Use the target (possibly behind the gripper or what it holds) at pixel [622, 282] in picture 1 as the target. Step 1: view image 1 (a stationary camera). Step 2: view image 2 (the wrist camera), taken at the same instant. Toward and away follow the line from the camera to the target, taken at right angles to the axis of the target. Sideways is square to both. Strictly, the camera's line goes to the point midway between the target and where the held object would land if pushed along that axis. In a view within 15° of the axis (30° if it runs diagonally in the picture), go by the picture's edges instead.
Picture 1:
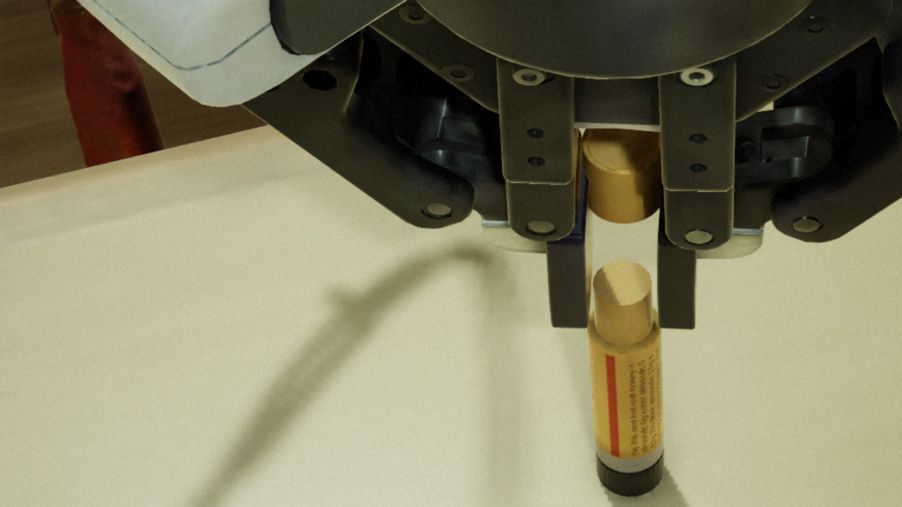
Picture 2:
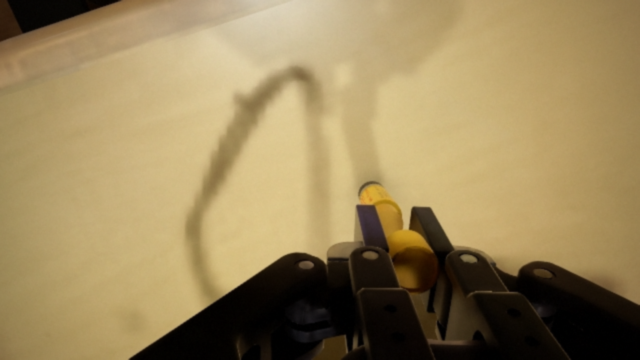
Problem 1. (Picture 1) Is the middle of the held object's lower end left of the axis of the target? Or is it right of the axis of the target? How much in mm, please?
right, 1.2 mm

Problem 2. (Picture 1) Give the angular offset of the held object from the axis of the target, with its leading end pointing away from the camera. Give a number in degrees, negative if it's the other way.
3.7

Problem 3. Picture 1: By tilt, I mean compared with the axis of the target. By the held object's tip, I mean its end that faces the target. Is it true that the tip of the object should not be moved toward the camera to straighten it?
No

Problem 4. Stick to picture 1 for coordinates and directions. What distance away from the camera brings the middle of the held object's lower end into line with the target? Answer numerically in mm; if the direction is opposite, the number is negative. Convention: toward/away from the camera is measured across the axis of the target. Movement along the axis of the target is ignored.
1.8
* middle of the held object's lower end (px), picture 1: (624, 192)
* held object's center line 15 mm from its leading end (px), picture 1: (623, 141)
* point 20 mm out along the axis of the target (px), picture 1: (619, 216)
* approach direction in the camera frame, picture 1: [0.09, 0.64, 0.76]
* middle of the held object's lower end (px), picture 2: (404, 251)
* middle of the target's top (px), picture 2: (388, 224)
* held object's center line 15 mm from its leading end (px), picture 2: (413, 270)
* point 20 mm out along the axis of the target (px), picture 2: (396, 239)
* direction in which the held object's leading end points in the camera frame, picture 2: [0.00, -0.21, 0.98]
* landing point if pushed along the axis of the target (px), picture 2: (391, 229)
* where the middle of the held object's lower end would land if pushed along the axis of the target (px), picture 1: (628, 289)

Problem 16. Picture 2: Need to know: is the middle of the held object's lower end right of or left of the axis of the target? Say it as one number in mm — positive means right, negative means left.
0.2

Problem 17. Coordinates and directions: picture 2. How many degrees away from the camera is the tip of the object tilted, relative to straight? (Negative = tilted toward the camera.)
-3.7°

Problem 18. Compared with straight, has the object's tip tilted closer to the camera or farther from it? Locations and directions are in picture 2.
Closer to the camera.
